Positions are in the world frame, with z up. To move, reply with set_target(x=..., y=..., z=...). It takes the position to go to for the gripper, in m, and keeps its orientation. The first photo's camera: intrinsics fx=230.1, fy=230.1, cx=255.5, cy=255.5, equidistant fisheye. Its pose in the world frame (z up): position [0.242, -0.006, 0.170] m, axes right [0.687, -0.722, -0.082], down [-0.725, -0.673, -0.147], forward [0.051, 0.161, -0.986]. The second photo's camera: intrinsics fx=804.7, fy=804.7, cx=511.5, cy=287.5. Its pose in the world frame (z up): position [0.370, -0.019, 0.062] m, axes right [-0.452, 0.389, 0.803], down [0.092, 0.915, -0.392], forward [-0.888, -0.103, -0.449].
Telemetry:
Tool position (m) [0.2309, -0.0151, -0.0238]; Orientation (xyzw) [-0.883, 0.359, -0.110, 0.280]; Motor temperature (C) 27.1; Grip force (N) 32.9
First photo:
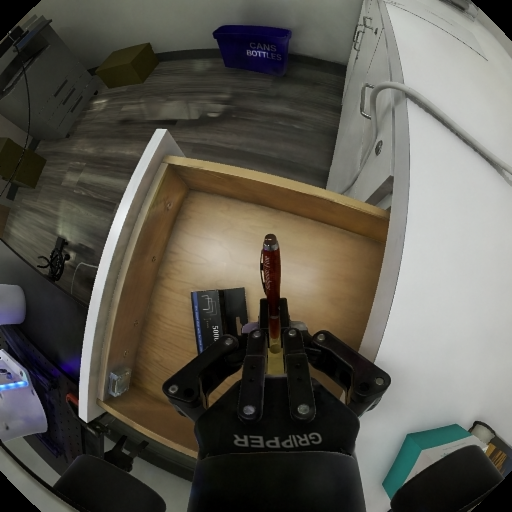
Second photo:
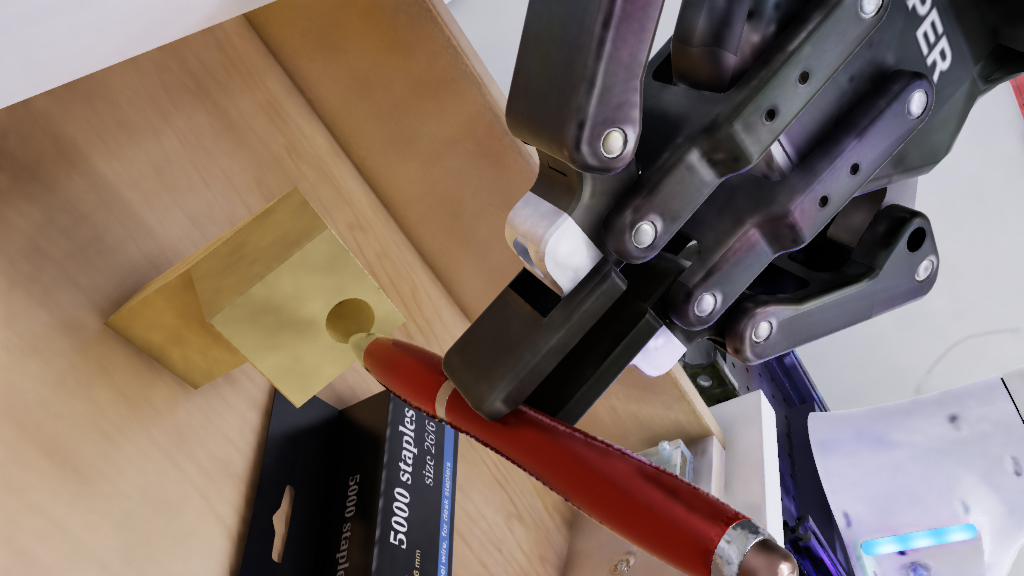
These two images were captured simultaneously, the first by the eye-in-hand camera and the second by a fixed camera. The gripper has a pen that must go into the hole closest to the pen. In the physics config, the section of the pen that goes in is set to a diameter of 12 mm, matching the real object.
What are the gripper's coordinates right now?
[0.2309, -0.0151, -0.0238]
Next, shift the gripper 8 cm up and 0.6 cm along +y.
set_target(x=0.2309, y=-0.0091, z=0.0562)
